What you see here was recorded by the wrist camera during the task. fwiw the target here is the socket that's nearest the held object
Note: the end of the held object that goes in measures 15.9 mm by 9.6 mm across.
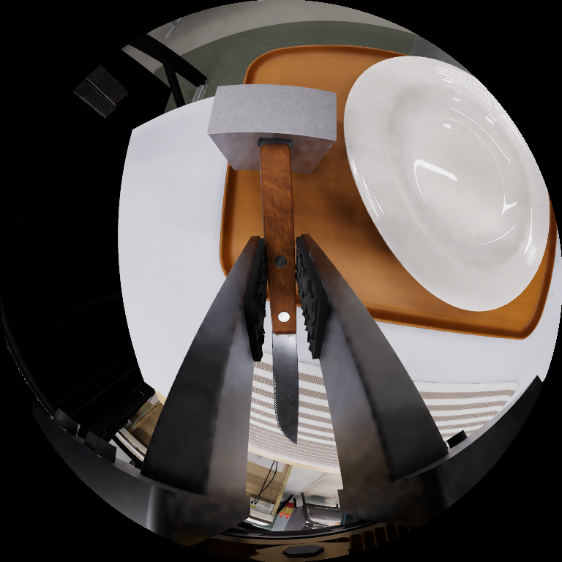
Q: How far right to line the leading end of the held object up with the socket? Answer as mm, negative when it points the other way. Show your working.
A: Leading end at (274, 147), socket at (275, 143)
Gap along the axis ≈ 1.6 mm
Pushed straight in, it lands at (274, 144)
Its miss has a component of 0.8 px left
Scale that way ≈ 1.93 px/mm
Offset = 0.8 / 1.93 = 0.4 mm
Final answer: 0.4
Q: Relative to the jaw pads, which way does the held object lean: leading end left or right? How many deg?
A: Left, 1 degree
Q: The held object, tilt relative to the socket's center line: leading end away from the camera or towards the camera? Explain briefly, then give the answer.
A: If it were straight, the held object would be seen about 66° from end-on
It's seen about 60° from end-on
Its tail end leans 66 - 60 = 6° towards the camera, so its leading end points away from the camera
Final answer: Away
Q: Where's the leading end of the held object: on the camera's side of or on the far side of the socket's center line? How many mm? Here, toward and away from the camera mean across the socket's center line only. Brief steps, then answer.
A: Leading end at (274, 147), socket at (275, 143)
Gap along the axis ≈ 1.6 mm
Pushed straight in, it lands at (274, 144)
Its miss has a component of 1.4 px away from the camera
Scale that way ≈ 0.74 px/mm
Offset = 1.4 / 0.74 = 1.9 mm
Final answer: Far side, 1.9 mm
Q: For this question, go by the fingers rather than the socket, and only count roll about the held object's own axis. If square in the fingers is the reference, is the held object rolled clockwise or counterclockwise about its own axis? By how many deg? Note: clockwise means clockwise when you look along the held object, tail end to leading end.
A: Counterclockwise, 1 degree
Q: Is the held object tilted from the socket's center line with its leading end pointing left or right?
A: Left
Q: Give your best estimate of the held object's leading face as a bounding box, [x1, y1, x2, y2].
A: [258, 142, 288, 152]
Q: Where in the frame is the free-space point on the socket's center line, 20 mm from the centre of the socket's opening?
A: (272, 177)
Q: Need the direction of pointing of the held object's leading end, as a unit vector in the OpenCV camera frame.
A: [-0.05, -0.98, -0.17]
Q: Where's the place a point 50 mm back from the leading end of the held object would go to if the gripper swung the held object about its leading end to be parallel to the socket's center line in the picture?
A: (266, 238)
